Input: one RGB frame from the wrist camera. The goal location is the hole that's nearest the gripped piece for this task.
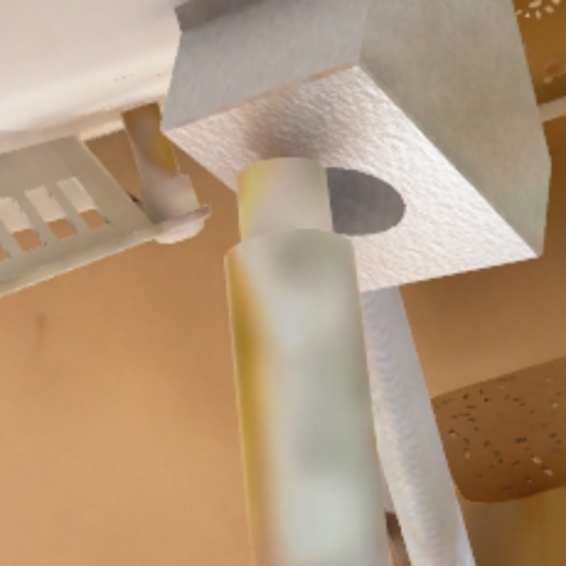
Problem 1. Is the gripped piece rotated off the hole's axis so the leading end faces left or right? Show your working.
Leading end at [280, 176]
50 mm back along its center line: [315, 510]
If it were straight, that would be at [221, 495]
The difference has a component of 95.7 px right
At about 7.29 px/mm, that's 95.7 / 7.29 = 13.1 mm
Its tail end leans asin(13.1 / 50) = 15° that way, so its leading end points left
=> Left
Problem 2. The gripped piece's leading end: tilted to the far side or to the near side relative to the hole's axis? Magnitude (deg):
9 degrees to the near side
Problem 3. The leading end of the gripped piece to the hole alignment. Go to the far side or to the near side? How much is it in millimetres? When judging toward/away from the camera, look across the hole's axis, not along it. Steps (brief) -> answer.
Leading end at [280, 176], hole at [343, 203]
Gap along the axis ≈ 4.6 mm
Pushed straight in, it lands at [285, 149]
Its miss has a component of 42.3 px to the near side
Scale that way ≈ 3.54 px/mm
Offset = 42.3 / 3.54 = 11.9 mm
=> 11.9 mm to the far side
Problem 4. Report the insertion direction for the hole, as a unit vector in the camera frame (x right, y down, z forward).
[0.16, -0.93, 0.34]
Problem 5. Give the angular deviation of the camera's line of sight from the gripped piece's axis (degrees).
67
